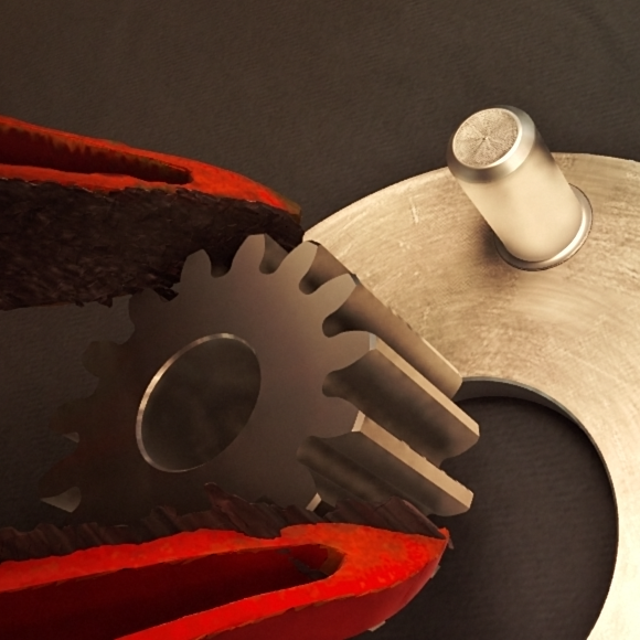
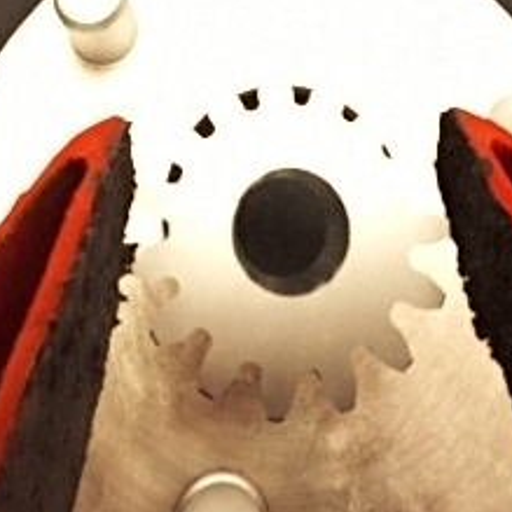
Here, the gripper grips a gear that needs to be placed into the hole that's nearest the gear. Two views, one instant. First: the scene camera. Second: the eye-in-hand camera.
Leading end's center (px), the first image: [329, 479]
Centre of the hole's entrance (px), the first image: [451, 538]
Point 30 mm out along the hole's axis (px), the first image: [350, 480]
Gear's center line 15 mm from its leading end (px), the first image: [257, 436]
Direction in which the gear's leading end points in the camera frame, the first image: [0.36, 0.49, 0.79]
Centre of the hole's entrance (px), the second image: [285, 206]
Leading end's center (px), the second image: [281, 226]
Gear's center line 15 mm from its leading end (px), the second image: [286, 227]
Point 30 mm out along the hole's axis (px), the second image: [308, 200]
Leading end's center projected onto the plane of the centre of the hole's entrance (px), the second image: [266, 226]
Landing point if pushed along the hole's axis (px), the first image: [419, 528]

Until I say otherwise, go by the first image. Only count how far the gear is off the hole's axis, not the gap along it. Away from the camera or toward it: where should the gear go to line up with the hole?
Toward it

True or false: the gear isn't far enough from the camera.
False

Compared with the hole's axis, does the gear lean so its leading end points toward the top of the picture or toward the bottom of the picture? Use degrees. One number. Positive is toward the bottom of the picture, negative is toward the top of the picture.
+1.1

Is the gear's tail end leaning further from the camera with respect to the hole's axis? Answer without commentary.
Yes

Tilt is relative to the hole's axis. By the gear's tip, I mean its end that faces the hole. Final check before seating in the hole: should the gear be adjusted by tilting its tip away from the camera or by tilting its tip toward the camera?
It should be adjusted by tilting its tip 3.8° away from the camera.

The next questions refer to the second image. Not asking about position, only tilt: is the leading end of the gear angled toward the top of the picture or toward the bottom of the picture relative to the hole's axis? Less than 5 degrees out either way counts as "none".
none

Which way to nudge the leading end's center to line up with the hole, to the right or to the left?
Right

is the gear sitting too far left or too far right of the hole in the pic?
too far left
